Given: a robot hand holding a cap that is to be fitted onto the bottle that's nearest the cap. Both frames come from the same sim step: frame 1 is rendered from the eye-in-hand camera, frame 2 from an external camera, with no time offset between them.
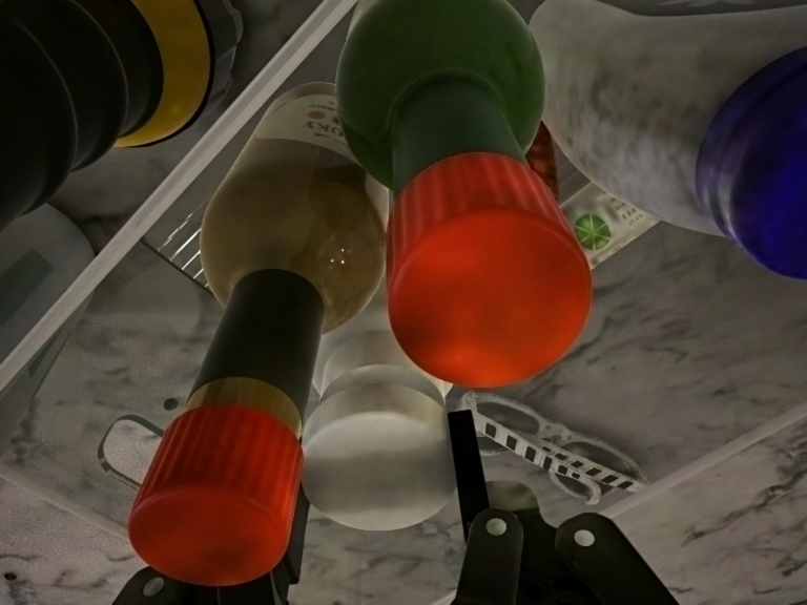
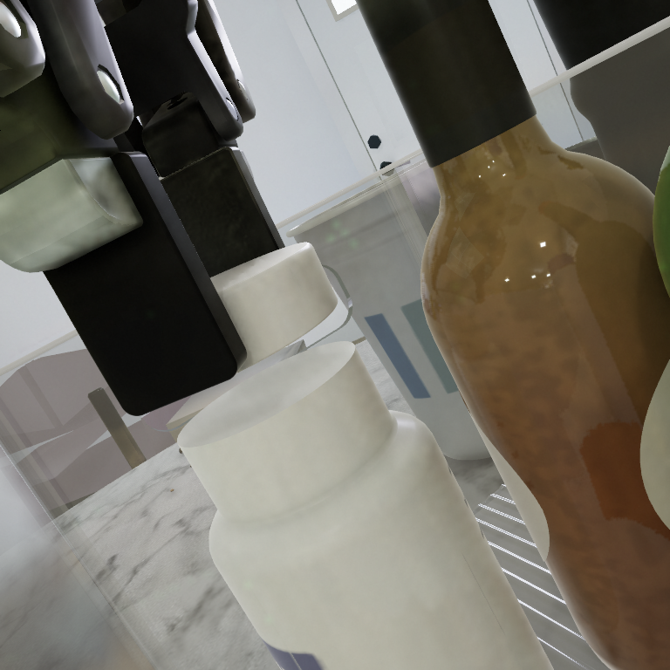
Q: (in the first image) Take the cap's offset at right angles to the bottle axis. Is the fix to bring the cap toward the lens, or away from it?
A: Toward the lens, 2.4 mm.

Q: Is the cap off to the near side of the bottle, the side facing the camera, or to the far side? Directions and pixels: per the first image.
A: far
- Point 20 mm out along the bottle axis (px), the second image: x=218, y=303
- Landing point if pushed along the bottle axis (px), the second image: x=258, y=391
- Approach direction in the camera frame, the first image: [-0.02, -0.54, 0.84]
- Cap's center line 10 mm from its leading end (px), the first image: x=379, y=467
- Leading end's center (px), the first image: x=379, y=443
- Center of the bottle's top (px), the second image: x=266, y=389
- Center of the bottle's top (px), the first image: x=382, y=414

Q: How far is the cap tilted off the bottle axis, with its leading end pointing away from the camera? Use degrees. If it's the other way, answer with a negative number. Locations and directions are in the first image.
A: 4

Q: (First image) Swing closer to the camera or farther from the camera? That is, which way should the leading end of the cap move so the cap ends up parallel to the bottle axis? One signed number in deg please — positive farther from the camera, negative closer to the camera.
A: -4
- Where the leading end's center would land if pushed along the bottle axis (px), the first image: x=380, y=420
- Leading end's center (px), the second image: x=233, y=348
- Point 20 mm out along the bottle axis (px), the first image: x=381, y=462
